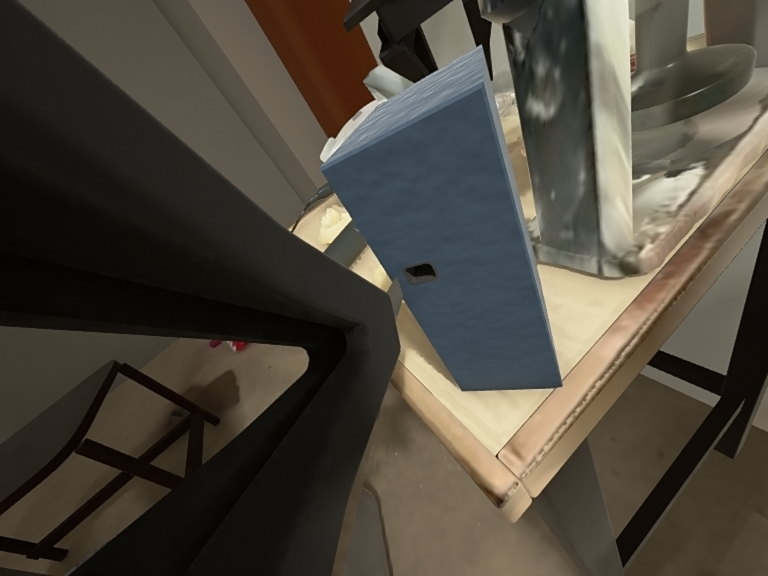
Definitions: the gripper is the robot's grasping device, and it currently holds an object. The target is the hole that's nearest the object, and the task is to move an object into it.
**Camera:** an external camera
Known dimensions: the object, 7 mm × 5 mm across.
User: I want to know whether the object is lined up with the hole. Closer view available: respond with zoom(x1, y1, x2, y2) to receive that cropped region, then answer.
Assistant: zoom(350, 230, 470, 350)
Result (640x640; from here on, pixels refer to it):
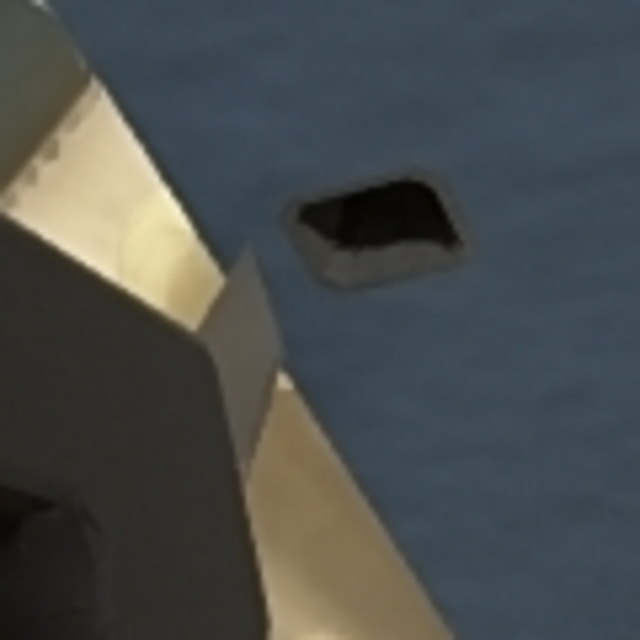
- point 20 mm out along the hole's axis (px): (314, 529)
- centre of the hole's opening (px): (377, 233)
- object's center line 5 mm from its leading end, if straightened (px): (236, 306)
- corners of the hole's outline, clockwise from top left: (286, 209), (426, 173), (469, 257), (332, 289)
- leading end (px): (255, 242)
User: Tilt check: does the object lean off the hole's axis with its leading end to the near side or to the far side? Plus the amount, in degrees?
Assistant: near side, 6.7°
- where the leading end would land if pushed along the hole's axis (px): (258, 231)
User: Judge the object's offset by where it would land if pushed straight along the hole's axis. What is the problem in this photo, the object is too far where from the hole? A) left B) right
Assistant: A
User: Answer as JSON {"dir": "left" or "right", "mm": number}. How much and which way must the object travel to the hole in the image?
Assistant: {"dir": "right", "mm": 6.2}
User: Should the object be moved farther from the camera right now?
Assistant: No
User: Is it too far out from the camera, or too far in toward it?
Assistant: Too far out from the camera, 1.9 mm.
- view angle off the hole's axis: 41.8°
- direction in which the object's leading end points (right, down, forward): [0.23, -0.76, 0.60]
